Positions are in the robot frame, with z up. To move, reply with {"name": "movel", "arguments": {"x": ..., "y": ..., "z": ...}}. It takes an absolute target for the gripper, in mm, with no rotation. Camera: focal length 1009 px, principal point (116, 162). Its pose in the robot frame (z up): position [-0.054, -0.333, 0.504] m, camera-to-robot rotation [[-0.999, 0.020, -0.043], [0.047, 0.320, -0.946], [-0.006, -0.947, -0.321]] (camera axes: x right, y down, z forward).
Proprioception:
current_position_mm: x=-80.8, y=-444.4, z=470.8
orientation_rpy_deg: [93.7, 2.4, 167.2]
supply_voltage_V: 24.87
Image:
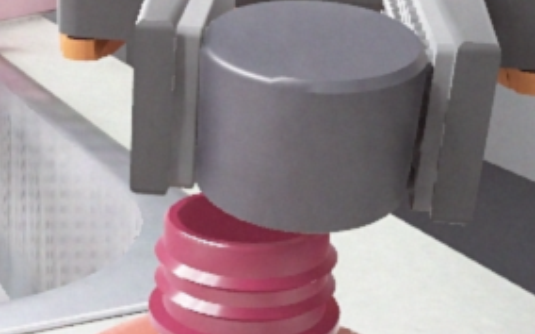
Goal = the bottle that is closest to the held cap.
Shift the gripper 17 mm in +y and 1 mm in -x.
{"name": "movel", "arguments": {"x": -81.8, "y": -427.4, "z": 470.8}}
